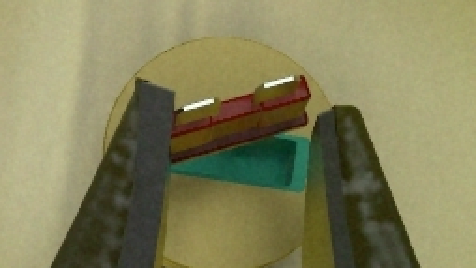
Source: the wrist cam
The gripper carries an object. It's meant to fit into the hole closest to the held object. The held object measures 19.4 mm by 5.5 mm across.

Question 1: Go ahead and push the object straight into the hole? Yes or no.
No. Roll the object 25 degrees clockwise, as seen from its tail end. Move the object 0.5 mm to the right. Then slide it straight in.

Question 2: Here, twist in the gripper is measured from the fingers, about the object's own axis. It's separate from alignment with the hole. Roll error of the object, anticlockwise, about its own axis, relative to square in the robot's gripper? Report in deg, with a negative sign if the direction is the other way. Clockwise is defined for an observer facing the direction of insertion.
21

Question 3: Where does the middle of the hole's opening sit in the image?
(223, 152)

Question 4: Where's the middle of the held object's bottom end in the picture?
(229, 127)

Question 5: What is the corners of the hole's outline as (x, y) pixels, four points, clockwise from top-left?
(156, 118), (297, 140), (291, 186), (148, 165)

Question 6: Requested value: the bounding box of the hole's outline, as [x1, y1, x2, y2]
[148, 118, 297, 186]

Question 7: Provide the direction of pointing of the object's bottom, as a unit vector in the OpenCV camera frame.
[-0.10, 0.23, 0.97]

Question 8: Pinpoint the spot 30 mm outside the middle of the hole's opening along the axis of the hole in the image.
(237, 117)

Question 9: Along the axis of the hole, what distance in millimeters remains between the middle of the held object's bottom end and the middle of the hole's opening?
Unclear from nearly end-on: about 8 to 27 mm. A look from the side would help.

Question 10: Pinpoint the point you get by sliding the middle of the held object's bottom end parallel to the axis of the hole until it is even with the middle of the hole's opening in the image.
(220, 152)
